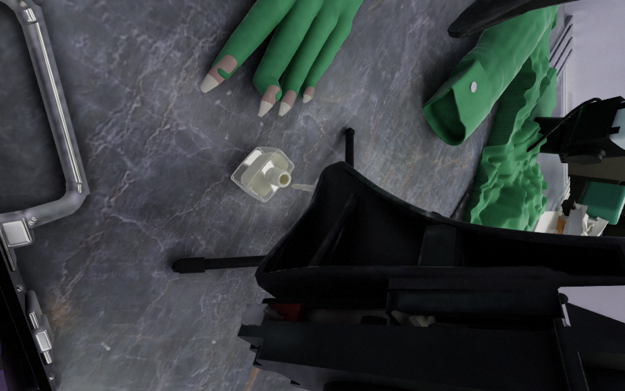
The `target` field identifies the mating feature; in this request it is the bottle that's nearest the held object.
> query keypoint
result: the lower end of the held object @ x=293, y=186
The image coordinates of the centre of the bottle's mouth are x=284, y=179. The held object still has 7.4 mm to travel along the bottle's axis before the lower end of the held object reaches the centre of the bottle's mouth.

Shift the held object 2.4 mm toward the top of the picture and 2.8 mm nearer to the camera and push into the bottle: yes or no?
No. Tilt the held object's tail end 6.4 degrees toward the bottom of the picture, pivoting on its leading end. Then make that move, and push it straight in.
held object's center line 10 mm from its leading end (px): x=303, y=187
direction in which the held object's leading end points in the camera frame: [-0.67, -0.10, 0.73]
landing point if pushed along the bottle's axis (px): x=286, y=183
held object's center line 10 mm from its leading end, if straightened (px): x=302, y=189
